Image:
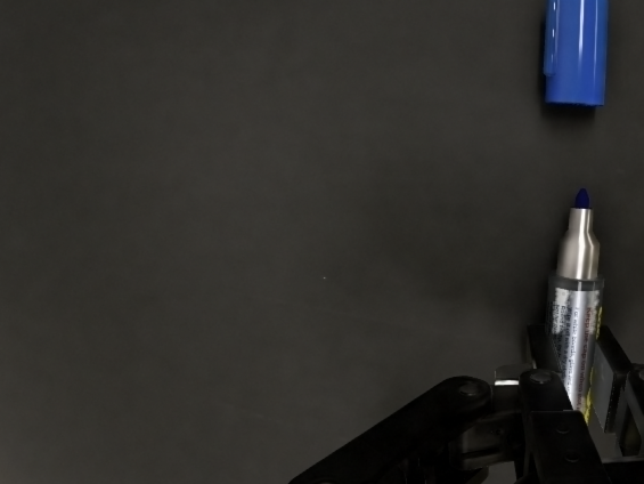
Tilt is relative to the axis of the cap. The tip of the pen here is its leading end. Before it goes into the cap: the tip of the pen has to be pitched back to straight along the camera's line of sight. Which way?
Toward the lens
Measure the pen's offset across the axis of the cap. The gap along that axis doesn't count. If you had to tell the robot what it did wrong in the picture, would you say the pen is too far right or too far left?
I'd say it's too far right.
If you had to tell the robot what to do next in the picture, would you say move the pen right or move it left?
I'd say move it left.
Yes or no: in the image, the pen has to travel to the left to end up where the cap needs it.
Yes
